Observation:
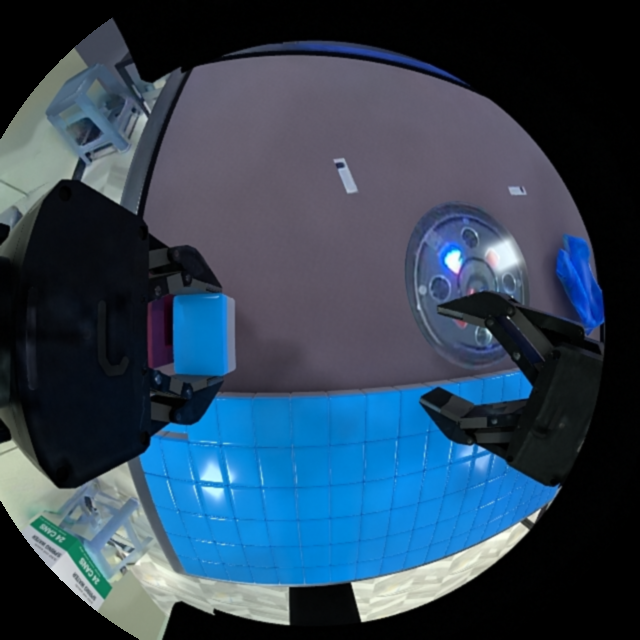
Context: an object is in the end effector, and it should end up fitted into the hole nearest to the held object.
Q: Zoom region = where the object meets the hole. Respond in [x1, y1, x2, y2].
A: [80, 190, 340, 450]
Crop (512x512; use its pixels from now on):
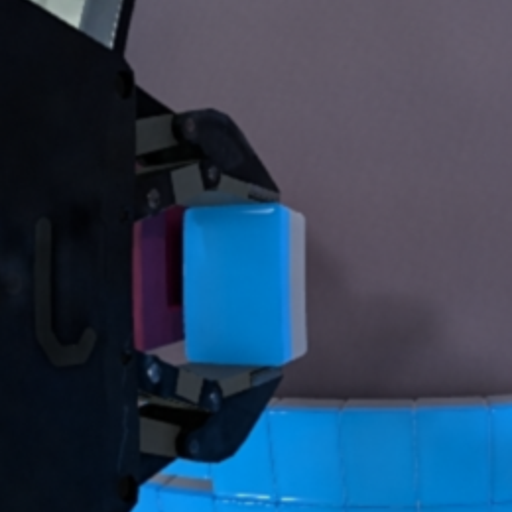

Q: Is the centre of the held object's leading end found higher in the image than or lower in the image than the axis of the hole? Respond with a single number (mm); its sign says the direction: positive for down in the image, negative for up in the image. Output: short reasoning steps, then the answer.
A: Leading end at [200, 284], hole at [184, 236]
Gap along the axis ≈ 9.3 mm
Pushed straight in, it lands at [178, 285]
Its miss has a component of 48.3 px down in the image
Scale that way ≈ 2.76 px/mm
Offset = 48.3 / 2.76 = 17.5 mm
Answer: 17.5

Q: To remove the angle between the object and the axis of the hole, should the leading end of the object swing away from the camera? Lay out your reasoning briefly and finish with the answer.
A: If it were straight, the object would be seen about 64° from end-on
It's seen about 61° from end-on
Its rear end leans 64 - 61 = 3° toward the camera, so its leading end points away from the camera
Answer: no
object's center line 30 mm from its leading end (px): [276, 284]
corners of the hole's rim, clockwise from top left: [168, 158], [202, 172], [201, 306], [167, 312]
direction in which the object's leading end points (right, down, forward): [-1.00, 0.02, -0.03]
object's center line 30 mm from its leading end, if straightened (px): [278, 284]
